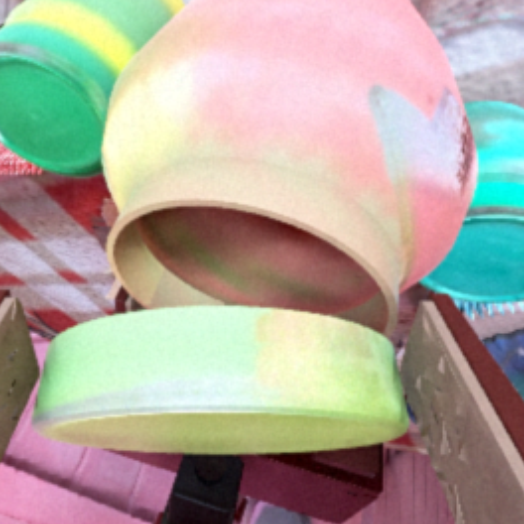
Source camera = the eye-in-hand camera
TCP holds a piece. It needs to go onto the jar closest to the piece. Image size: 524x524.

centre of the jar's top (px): (242,297)
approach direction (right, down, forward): [0.26, -0.72, 0.64]
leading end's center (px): (221,365)
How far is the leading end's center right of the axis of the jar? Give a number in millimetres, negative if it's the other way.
-0.4
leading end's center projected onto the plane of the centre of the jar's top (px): (238,306)
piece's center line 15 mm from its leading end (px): (221,433)
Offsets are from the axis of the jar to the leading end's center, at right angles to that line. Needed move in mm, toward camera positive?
5.7 mm
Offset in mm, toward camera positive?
-5.7 mm
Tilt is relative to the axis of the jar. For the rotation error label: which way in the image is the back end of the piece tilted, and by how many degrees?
Right, 16°
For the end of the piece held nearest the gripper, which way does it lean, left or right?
right
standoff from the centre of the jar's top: 16.9 mm
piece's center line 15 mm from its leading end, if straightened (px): (204,429)
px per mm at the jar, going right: 3.7
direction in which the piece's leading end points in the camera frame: [0.00, -0.81, 0.58]
